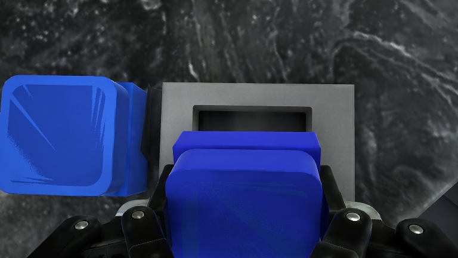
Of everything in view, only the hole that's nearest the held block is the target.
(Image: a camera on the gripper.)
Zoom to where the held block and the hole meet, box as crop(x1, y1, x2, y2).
crop(160, 8, 410, 258)
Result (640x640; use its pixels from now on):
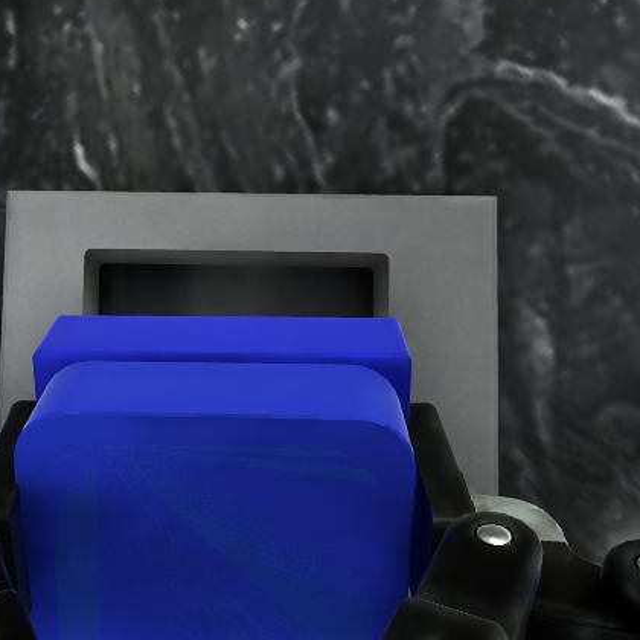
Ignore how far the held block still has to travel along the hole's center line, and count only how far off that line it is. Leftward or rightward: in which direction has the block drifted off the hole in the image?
Leftward
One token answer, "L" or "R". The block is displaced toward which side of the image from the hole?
L
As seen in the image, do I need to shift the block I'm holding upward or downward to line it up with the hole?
upward
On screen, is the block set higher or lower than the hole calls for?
lower
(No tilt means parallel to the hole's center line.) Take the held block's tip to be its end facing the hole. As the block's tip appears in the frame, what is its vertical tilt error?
Tip tilted up
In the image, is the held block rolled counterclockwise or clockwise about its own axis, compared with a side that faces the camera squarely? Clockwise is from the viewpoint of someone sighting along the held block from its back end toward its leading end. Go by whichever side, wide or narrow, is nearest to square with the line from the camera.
Counterclockwise
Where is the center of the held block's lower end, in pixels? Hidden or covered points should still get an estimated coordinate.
x=225, y=470
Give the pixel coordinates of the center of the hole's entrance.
x=232, y=403
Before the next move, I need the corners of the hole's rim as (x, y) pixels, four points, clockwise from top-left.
x=84, y=248, x=389, y=253, x=387, y=567, x=74, y=555
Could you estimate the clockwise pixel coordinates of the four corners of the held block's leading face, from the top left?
x=54, y=314, x=400, y=317, x=384, y=614, x=75, y=602
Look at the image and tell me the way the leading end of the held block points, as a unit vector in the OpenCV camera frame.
[0.10, -0.33, 0.94]
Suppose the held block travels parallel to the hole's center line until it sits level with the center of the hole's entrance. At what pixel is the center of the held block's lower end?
x=226, y=464
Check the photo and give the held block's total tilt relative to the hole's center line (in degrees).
24.6°
